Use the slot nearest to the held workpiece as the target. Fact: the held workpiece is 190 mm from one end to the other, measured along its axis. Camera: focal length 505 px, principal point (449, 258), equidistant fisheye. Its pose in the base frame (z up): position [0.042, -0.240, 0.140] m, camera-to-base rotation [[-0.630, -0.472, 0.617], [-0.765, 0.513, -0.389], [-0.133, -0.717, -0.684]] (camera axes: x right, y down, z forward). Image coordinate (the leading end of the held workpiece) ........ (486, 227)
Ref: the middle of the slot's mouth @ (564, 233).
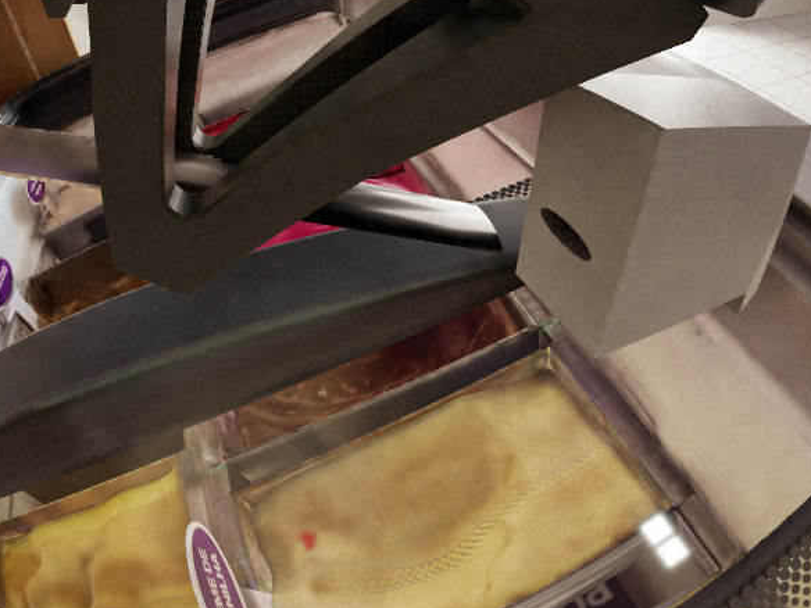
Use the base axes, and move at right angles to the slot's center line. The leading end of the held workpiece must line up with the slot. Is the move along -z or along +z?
-z
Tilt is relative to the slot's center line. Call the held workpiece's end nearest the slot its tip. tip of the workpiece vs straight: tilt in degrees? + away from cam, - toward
+3.1°
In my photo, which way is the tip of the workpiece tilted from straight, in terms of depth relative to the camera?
Away from the camera
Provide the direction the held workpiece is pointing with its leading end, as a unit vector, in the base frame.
[-0.36, -0.78, -0.51]
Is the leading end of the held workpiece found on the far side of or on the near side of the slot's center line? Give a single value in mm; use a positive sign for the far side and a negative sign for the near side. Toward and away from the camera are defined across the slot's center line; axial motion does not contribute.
-3.5
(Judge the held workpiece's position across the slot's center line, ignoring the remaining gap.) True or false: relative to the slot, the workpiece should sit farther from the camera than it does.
True
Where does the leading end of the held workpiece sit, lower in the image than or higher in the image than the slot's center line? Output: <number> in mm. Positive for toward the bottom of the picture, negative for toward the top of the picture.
-4.2
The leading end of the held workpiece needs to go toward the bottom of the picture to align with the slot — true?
yes
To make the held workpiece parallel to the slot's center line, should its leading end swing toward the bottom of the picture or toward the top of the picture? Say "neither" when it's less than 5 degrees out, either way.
up
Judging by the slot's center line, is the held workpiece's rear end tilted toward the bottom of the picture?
no
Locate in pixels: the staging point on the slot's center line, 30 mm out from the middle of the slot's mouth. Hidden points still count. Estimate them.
(436, 260)
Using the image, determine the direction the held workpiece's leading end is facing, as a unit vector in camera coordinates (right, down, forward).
[0.89, 0.14, 0.43]
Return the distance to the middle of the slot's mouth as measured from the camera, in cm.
10.9 cm
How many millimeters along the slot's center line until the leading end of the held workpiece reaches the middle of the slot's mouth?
20.1 mm
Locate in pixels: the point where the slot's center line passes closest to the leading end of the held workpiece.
(482, 250)
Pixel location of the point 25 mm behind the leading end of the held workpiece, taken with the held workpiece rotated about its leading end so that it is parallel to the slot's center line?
(358, 252)
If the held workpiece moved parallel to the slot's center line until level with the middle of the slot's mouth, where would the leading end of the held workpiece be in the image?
(570, 211)
